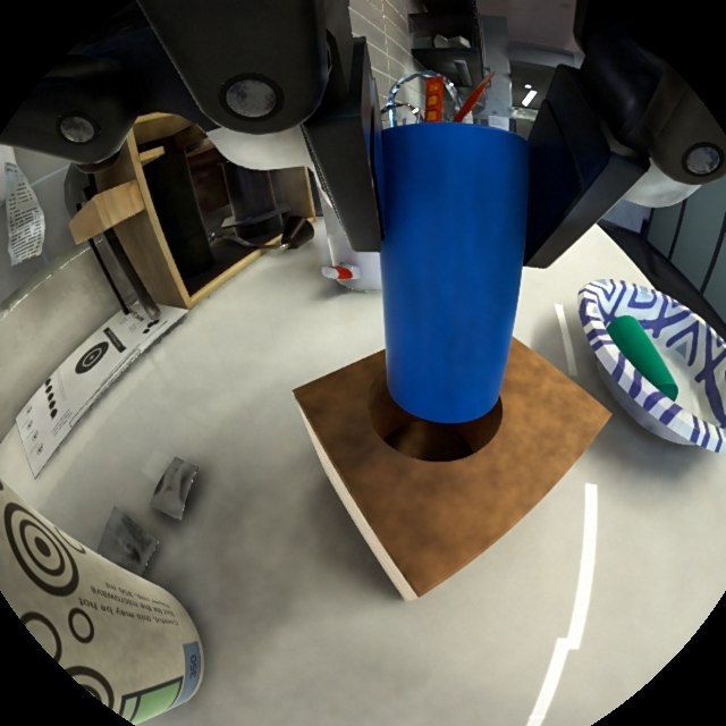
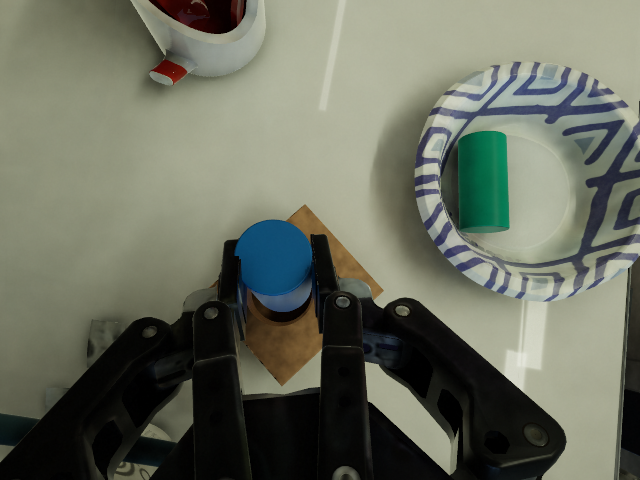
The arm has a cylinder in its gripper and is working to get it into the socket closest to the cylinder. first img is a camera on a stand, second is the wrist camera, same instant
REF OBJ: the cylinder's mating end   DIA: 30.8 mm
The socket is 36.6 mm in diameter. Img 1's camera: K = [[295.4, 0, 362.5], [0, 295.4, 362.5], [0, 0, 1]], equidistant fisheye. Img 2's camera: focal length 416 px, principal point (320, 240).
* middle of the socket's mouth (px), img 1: (435, 400)
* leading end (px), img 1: (443, 383)
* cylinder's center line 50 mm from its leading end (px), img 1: (454, 182)
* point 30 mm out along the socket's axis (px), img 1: (447, 301)
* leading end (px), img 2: (282, 282)
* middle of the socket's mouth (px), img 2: (279, 290)
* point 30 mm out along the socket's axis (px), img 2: (277, 289)
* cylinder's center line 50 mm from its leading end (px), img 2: (277, 260)
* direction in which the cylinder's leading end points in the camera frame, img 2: [-0.04, 0.29, 0.96]
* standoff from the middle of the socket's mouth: 2.3 mm
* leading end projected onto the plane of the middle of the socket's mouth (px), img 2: (282, 283)
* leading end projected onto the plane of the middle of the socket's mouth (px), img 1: (442, 389)
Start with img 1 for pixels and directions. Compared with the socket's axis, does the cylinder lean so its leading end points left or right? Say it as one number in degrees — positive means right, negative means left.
1.5
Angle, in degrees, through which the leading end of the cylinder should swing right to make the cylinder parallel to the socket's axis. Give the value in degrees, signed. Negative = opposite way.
-1.5
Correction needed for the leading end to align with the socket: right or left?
left
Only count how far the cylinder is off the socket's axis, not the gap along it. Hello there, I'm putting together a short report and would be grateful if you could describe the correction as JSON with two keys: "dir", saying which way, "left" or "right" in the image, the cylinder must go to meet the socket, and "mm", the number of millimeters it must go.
{"dir": "left", "mm": 1.4}
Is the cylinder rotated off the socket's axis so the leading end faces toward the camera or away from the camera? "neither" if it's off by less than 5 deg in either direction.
toward
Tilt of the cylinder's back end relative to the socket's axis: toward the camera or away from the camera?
away
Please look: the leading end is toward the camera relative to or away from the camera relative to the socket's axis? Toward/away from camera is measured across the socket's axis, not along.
away
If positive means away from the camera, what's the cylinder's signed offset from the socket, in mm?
+4.1 mm
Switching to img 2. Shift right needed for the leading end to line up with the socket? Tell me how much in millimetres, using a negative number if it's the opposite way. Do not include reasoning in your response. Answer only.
-1.6
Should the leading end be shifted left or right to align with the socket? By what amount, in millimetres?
left, 1.6 mm
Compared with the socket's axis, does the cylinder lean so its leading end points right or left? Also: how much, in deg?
right, 0.9 deg
